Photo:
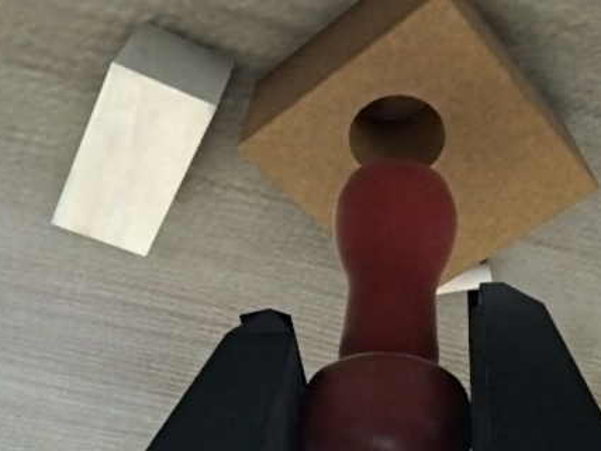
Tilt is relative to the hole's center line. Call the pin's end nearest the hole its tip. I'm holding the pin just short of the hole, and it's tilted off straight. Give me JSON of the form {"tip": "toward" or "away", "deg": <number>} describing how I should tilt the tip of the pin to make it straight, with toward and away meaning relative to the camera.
{"tip": "away", "deg": 12}
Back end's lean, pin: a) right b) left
b
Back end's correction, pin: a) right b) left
a
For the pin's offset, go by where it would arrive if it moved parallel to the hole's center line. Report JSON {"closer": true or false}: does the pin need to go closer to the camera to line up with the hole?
{"closer": false}
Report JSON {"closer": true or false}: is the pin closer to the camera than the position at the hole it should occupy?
{"closer": true}
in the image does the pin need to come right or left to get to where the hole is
right
